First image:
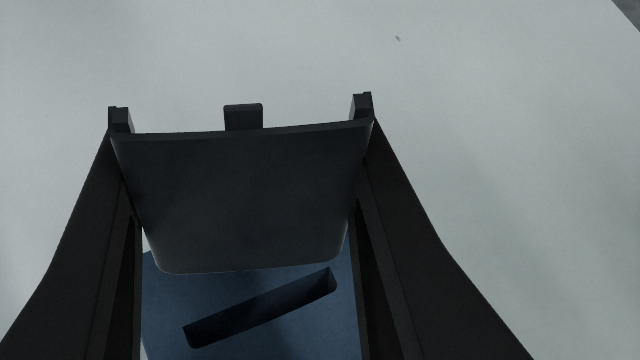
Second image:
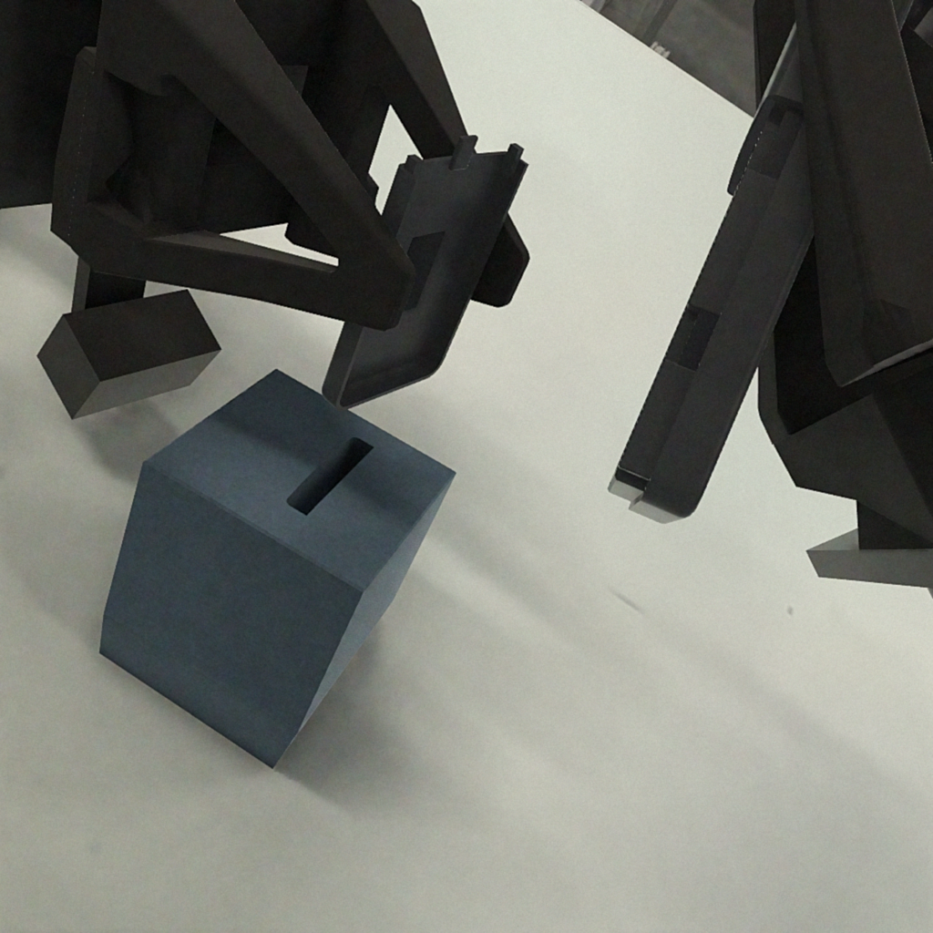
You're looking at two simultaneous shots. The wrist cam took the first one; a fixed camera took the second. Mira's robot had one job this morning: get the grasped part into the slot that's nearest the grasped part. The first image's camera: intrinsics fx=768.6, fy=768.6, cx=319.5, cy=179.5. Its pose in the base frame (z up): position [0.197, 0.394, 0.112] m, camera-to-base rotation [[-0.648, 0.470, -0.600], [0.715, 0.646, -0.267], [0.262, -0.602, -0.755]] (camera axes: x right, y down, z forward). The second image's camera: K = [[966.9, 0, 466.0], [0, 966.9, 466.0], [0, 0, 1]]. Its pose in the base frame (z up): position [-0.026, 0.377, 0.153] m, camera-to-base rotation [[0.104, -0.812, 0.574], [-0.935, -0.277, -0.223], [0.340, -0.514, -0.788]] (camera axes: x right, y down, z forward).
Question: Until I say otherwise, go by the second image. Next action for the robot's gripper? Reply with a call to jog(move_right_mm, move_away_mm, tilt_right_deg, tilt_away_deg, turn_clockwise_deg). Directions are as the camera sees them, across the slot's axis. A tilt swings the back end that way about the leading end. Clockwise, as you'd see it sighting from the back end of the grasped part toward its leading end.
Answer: jog(-2.8, 0.9, 1, 3, -17)
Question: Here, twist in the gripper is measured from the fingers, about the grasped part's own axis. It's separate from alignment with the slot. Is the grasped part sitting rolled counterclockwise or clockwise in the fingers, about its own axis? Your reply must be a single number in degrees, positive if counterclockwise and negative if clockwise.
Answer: +1.4
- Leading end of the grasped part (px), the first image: (250, 258)
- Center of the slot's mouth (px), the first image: (262, 308)
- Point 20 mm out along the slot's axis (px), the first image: (257, 284)
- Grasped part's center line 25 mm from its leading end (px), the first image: (247, 209)
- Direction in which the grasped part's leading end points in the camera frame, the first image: [-0.06, 0.44, 0.90]
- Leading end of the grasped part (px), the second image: (378, 386)
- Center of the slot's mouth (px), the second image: (330, 472)
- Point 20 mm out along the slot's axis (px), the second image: (356, 410)
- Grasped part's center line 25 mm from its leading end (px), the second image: (413, 298)
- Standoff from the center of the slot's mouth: 29 mm
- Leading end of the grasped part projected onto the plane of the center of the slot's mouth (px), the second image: (340, 478)
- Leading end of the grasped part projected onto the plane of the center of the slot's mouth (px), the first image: (258, 297)
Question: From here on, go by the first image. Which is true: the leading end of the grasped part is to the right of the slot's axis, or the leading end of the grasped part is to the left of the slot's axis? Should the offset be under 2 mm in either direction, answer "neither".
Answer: neither
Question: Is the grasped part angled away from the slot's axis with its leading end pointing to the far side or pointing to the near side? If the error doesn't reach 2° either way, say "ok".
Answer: ok
